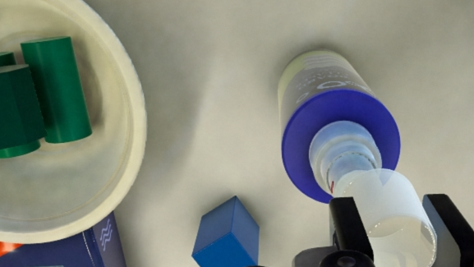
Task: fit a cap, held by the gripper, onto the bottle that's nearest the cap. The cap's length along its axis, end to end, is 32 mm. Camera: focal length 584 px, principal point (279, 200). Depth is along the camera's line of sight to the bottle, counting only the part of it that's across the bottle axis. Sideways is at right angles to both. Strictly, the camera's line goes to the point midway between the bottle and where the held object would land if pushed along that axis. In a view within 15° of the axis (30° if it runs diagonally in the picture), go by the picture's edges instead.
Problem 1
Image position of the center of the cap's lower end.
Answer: (377, 204)
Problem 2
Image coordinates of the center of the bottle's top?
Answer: (358, 193)
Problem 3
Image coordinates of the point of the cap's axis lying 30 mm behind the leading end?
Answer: (397, 248)
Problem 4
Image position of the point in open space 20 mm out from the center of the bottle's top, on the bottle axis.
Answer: (367, 217)
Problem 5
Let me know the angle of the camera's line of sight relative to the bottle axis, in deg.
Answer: 23°
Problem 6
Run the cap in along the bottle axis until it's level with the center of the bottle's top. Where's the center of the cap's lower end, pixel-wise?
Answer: (370, 187)
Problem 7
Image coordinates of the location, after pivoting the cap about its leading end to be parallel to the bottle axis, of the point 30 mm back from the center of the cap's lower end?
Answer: (396, 247)
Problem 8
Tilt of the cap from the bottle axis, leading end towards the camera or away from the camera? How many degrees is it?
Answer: towards, 1°
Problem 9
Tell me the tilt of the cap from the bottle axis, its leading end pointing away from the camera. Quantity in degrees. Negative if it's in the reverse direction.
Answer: -1
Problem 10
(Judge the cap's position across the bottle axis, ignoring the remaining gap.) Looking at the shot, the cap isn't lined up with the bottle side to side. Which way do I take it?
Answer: Left
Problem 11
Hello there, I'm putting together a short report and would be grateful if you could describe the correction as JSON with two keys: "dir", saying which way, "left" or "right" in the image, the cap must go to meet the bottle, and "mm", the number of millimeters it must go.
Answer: {"dir": "left", "mm": 4.5}
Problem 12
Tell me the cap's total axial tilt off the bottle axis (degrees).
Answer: 1°
